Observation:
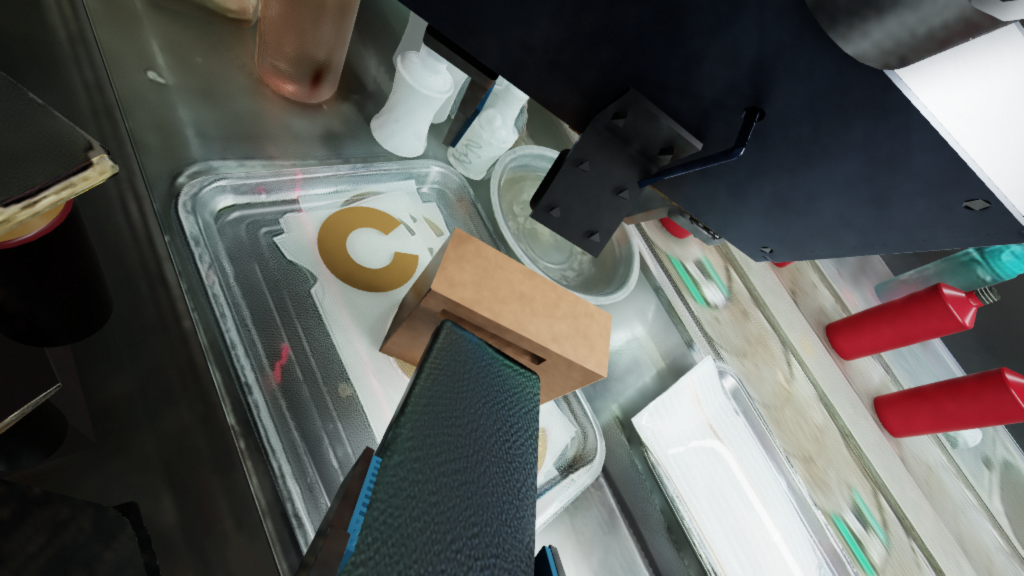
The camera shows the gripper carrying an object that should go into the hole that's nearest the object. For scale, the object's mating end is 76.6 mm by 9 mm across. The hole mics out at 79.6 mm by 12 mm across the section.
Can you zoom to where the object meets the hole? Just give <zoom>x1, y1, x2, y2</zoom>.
<zoom>280, 176, 680, 576</zoom>
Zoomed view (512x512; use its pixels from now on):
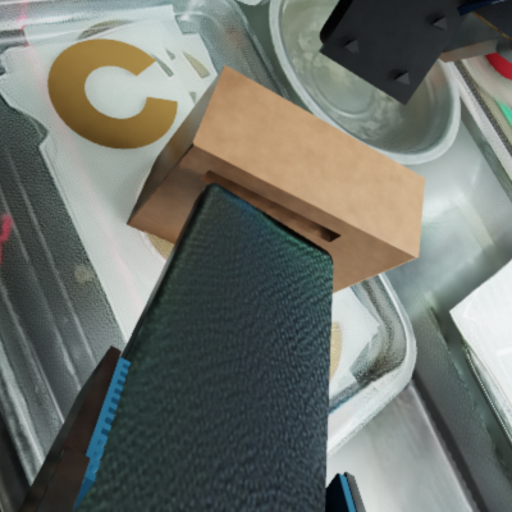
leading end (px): [269, 222]
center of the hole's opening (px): [272, 208]
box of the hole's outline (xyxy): [200, 169, 342, 242]
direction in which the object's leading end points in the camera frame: [0.10, -0.47, 0.88]
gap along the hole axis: 8.9 mm
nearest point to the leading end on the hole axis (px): [268, 223]
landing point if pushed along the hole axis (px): [273, 208]
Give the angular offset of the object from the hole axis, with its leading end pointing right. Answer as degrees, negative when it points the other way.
-1
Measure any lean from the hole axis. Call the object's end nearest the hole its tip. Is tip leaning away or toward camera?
away
